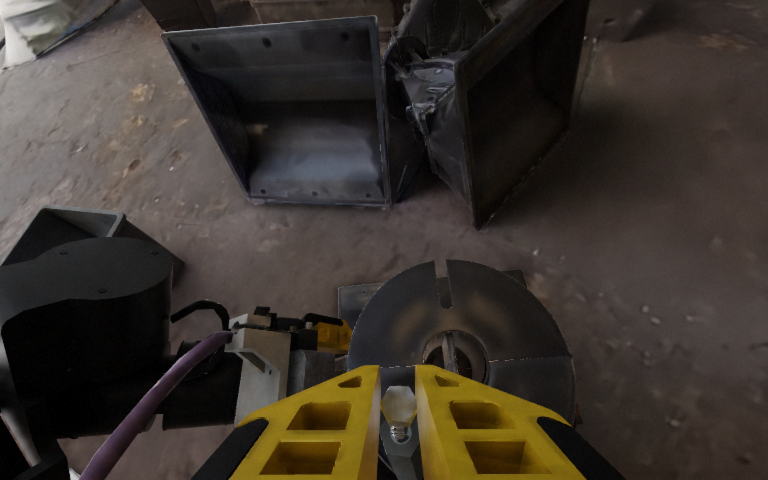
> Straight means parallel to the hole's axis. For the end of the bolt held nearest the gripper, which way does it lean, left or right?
right
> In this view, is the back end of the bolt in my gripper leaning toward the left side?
No
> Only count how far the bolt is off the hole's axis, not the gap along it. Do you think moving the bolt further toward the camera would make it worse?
Yes
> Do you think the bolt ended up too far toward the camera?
Yes
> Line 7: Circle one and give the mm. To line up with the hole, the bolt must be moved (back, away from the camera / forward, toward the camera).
Back, away from the camera, 2 mm
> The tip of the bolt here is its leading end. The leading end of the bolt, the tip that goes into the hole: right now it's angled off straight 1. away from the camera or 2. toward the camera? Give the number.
1
